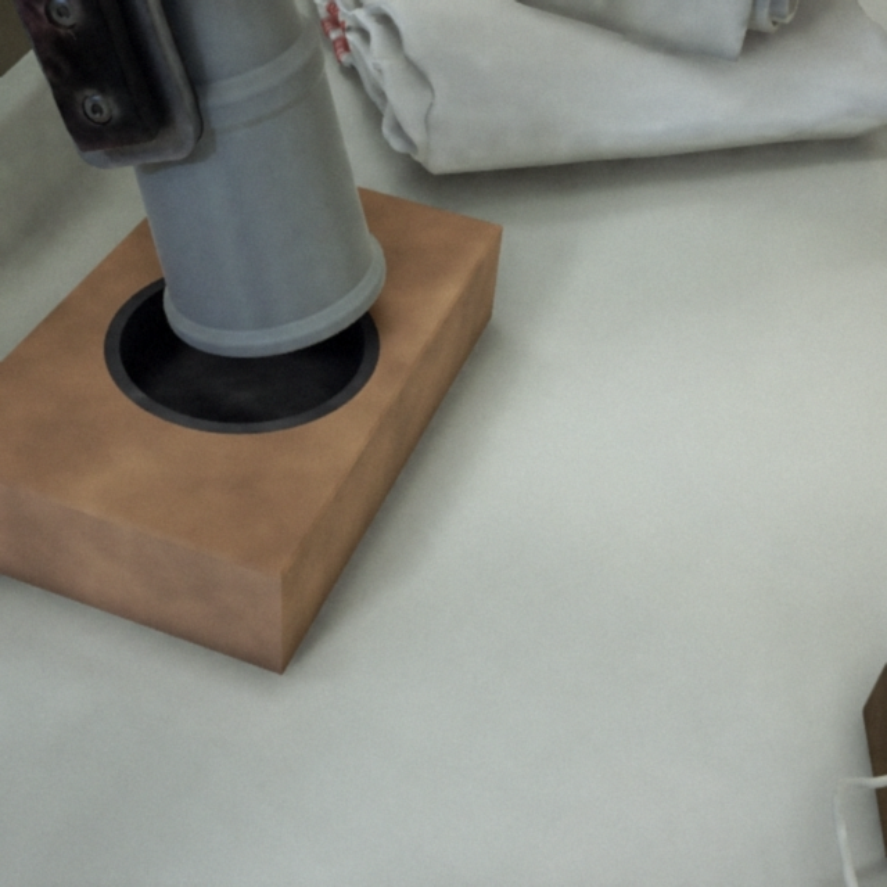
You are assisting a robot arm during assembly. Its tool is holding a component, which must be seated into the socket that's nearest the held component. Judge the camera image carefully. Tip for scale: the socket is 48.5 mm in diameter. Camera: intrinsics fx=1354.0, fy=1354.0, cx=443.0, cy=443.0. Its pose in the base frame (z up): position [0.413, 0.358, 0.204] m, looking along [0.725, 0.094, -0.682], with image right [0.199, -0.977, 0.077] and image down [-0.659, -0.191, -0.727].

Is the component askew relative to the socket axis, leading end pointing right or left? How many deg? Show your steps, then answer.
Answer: Leading end at (277, 289)
50 mm back along its center line: (213, 60)
If it were straight, that would be at (275, 61)
The difference has a component of 62.2 px left
At about 5.71 px/mm, that's 62.2 / 5.71 = 10.9 mm
Its tail end leans asin(10.9 / 50) = 13° that way, so its leading end points right
Final answer: 13° right
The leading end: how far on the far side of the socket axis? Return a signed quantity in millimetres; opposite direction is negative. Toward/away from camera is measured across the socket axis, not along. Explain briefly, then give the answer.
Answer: Leading end at (277, 289), socket at (243, 341)
Gap along the axis ≈ 6.1 mm
Pushed straight in, it lands at (277, 313)
Its miss has a component of 27.2 px to the far side
Scale that way ≈ 3.09 px/mm
Offset = 27.2 / 3.09 = 8.8 mm
Final answer: +8.8
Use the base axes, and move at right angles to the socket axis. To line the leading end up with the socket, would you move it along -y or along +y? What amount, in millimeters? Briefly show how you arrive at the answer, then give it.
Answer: Move right ≈ -6.8 mm, along [0.31, -0.95, 0.00]
Move to the far side ≈ -8.8 mm, along [0.95, 0.31, 0.00]
y: -6.8 × -0.95 + -8.8 × 0.31 = 3.7 mm
Final answer: 3.7 mm +y
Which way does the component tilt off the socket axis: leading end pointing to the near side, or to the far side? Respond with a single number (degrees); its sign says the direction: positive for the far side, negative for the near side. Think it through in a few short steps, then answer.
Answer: If it were straight, the component would be seen about 53° from end-on
It's seen about 57° from end-on
Its tail end leans 57 - 53 = 4° to the far side, so its leading end points to the near side
Final answer: -4
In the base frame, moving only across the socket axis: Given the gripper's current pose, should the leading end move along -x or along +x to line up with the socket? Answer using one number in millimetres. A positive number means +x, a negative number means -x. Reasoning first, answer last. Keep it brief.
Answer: Move right ≈ -6.8 mm, along [0.31, -0.95, 0.00]
Move to the far side ≈ -8.8 mm, along [0.95, 0.31, 0.00]
x: -6.8 × 0.31 + -8.8 × 0.95 = -10.5 mm
Final answer: -10.5
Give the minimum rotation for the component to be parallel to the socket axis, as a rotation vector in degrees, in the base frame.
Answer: [13, 1, 0]
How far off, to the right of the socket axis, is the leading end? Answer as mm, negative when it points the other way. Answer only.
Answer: +6.8
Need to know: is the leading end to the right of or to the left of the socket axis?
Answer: right
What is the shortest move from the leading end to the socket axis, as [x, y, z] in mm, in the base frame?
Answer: [-10.5, 3.8, 0.0]
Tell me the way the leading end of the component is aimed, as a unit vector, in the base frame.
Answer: [0.02, -0.22, -0.97]
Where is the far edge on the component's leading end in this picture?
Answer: (276, 230)
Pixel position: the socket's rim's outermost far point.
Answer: (243, 269)
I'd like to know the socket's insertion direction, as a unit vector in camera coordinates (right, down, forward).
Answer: [-0.08, 0.73, 0.68]
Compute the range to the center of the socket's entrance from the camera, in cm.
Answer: 27.4 cm
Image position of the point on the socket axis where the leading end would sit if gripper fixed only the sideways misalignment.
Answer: (243, 317)
